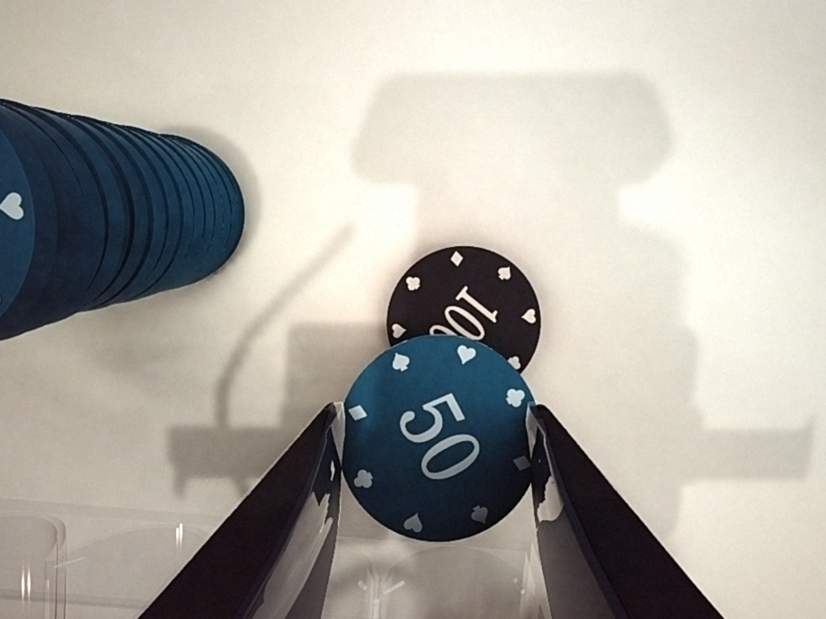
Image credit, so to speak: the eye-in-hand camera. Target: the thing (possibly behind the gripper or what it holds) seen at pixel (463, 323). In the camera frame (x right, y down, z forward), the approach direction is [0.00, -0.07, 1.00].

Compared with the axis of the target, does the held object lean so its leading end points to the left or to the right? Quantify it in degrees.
Left, 1°
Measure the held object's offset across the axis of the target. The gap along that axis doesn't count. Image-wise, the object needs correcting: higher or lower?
Higher
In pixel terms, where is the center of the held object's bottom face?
[440, 432]
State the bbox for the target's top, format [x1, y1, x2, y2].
[386, 246, 541, 398]
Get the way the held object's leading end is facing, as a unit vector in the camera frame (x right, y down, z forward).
[-0.03, 0.03, 1.00]
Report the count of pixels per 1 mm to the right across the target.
4.0
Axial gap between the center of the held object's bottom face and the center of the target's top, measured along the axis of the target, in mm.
Can't tell exactly from nearly end-on: roughly 13 to 24 mm. A look from the side would settle it.
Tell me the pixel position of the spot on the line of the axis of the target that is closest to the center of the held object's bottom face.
[467, 341]
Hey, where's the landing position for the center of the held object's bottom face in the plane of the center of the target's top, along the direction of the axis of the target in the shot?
[442, 394]
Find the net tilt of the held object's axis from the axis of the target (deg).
6°
